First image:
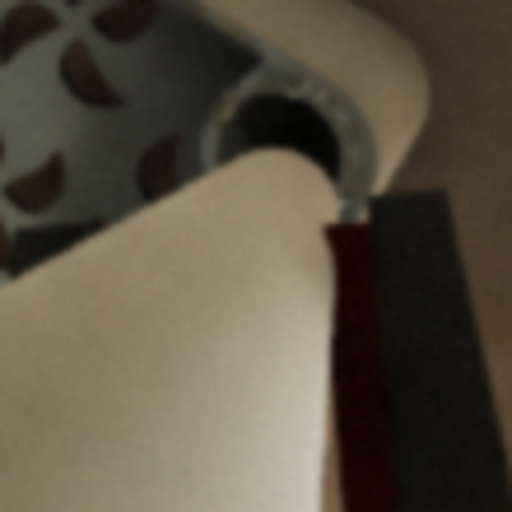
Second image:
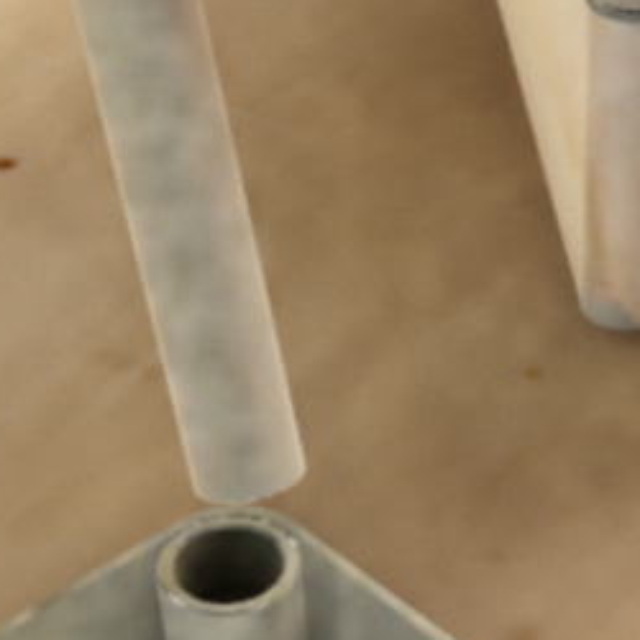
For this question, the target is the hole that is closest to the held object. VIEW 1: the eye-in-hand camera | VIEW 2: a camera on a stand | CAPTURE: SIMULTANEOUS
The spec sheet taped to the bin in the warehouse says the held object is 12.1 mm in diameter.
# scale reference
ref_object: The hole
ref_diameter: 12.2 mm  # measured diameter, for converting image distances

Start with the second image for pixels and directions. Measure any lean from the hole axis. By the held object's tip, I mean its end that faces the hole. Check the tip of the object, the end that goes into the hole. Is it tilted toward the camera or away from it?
Toward the camera

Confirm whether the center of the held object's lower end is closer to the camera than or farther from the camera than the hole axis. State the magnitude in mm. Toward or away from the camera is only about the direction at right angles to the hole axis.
farther, 1 mm

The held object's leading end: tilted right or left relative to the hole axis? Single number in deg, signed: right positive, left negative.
7

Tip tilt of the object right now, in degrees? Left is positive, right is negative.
-7°

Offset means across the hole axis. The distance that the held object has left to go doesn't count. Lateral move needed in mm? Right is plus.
-3 mm

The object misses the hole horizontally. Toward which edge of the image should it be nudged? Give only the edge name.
left
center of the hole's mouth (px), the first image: (277, 155)
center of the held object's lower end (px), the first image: (273, 212)
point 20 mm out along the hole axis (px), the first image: (215, 214)
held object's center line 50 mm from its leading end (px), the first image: (250, 248)
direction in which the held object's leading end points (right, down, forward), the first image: [0.17, 0.02, 0.98]
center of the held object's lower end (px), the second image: (250, 481)
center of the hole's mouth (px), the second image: (227, 563)
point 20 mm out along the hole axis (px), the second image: (212, 422)
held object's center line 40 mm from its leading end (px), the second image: (165, 119)
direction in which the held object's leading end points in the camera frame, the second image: [0.24, 0.91, 0.34]
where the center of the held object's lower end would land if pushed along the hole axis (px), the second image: (257, 552)
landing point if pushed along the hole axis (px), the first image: (303, 181)

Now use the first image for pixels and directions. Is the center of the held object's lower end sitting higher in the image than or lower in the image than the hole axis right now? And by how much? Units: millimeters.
lower, 2 mm
